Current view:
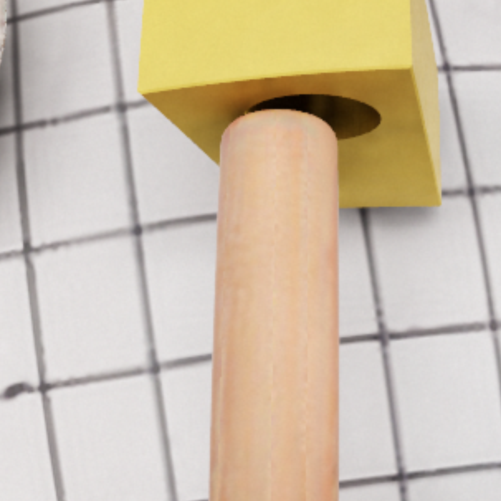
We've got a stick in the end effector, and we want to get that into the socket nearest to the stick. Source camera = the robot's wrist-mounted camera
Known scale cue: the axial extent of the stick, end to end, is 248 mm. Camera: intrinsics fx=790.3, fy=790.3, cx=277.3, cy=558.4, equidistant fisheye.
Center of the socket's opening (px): [311, 119]
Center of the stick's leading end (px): [278, 131]
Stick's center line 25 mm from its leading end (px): [277, 223]
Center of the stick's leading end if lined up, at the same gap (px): [311, 133]
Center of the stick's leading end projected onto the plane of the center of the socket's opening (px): [278, 118]

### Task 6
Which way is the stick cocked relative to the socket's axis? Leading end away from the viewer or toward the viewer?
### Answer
Away

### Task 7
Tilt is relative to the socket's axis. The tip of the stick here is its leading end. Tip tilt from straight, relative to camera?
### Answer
11° away from the camera.

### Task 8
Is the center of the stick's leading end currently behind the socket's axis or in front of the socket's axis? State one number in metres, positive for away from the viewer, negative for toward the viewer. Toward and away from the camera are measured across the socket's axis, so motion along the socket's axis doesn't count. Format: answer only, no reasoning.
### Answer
-0.0007

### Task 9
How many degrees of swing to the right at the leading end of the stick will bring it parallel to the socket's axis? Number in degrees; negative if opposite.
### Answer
0

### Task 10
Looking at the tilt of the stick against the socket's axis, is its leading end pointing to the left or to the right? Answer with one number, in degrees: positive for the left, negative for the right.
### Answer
0
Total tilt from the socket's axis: 11°
